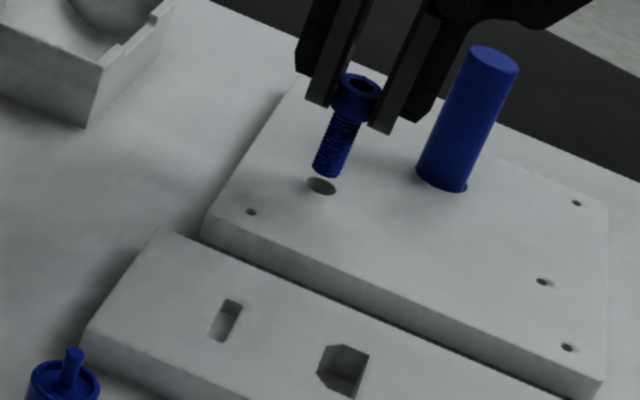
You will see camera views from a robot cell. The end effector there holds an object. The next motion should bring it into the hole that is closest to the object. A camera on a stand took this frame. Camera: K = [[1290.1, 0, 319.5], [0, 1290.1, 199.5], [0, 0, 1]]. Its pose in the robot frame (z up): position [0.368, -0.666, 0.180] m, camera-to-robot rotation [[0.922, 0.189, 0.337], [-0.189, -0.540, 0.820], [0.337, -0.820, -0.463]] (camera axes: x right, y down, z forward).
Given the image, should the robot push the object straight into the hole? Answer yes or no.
No. Shift the object 1.6 mm further from the camera. Then guide it straight in.

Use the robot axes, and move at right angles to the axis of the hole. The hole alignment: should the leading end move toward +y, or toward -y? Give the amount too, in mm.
1.3 mm +y

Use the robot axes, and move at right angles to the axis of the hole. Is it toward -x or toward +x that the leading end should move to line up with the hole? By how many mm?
1.0 mm +x

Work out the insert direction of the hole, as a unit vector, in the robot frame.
[0.00, 0.00, -1.00]

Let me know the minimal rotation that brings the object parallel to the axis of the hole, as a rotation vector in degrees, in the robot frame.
[-2, 0, 0]

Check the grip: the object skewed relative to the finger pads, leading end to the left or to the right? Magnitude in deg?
0 degrees
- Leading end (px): [325, 170]
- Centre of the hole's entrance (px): [320, 185]
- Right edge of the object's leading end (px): [338, 176]
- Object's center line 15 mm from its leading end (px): [344, 126]
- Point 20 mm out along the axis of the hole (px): [345, 126]
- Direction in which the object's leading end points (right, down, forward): [-0.34, 0.80, 0.49]
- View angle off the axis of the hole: 63 degrees
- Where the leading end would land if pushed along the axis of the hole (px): [318, 187]
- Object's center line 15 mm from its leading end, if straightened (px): [343, 125]
